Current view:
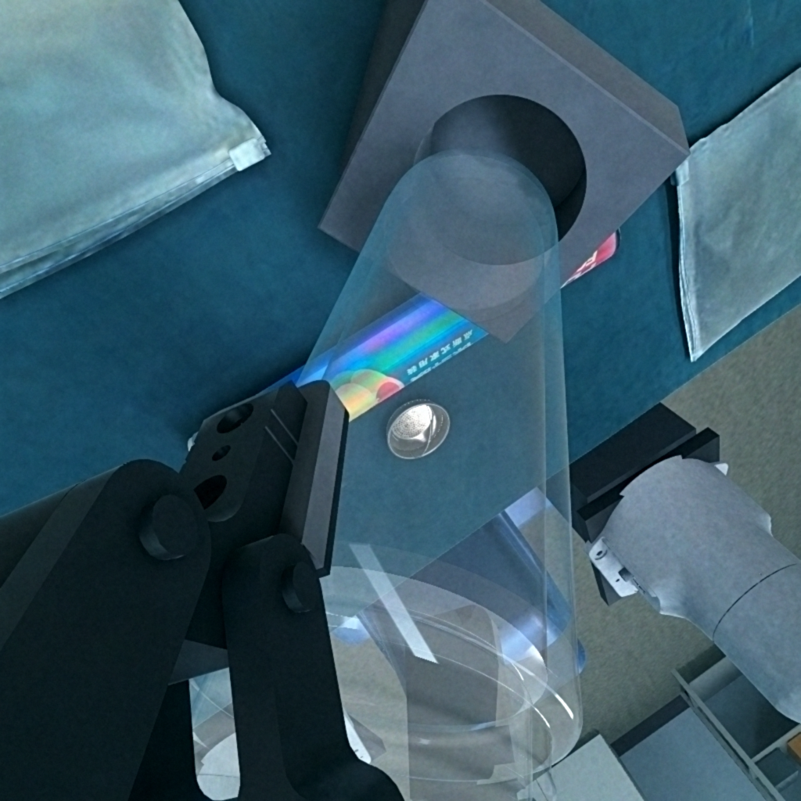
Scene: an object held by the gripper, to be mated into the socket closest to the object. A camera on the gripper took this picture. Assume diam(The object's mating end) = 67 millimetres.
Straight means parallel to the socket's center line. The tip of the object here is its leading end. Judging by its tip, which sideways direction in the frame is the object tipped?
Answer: Left
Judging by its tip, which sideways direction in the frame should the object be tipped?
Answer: Right
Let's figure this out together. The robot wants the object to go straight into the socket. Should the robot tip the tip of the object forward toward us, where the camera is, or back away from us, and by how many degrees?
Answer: Forward toward us, 4 degrees.
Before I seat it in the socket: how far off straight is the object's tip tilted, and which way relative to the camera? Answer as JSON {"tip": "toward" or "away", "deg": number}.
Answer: {"tip": "away", "deg": 4}
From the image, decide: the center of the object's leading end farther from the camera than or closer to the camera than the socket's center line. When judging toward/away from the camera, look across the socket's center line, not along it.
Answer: farther
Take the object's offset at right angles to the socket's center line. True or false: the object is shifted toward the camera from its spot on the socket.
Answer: False
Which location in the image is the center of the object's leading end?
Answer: [467, 236]
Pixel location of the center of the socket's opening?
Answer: [495, 188]
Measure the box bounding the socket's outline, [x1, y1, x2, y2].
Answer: [411, 94, 586, 264]
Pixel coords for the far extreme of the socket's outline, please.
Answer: [472, 261]
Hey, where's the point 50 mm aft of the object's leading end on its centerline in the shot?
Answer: [452, 305]
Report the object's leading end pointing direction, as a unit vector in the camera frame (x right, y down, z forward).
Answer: [0.18, -0.66, 0.73]
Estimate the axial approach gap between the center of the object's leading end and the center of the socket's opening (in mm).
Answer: 26 mm
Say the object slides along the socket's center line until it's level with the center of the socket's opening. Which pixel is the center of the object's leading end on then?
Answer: [477, 205]
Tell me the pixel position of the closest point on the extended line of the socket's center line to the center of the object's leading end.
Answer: [486, 218]
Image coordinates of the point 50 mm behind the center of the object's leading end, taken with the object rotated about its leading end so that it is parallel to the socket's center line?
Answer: [442, 311]
